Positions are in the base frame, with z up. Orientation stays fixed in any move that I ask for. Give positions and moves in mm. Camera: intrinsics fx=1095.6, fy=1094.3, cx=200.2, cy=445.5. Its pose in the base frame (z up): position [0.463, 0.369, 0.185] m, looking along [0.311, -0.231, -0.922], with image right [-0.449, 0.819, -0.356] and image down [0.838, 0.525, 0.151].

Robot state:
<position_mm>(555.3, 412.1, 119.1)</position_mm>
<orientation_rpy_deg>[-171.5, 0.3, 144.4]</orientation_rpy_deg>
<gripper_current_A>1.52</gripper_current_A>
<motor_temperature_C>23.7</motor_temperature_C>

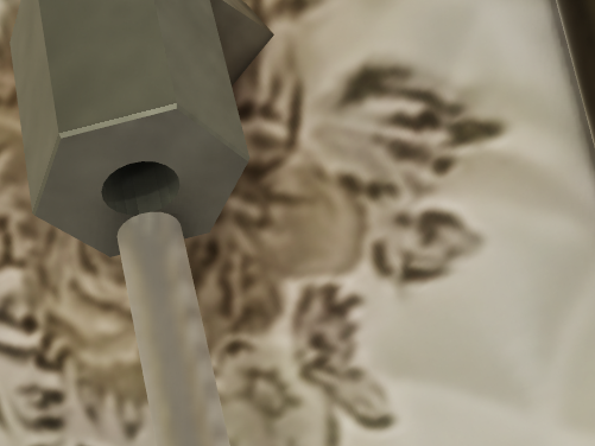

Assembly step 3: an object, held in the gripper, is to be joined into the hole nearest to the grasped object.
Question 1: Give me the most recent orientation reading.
[-171.5, 0.3, 144.4]
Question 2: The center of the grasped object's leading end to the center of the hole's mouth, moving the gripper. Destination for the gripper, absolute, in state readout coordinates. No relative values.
(551.2, 407.9, 117.7)
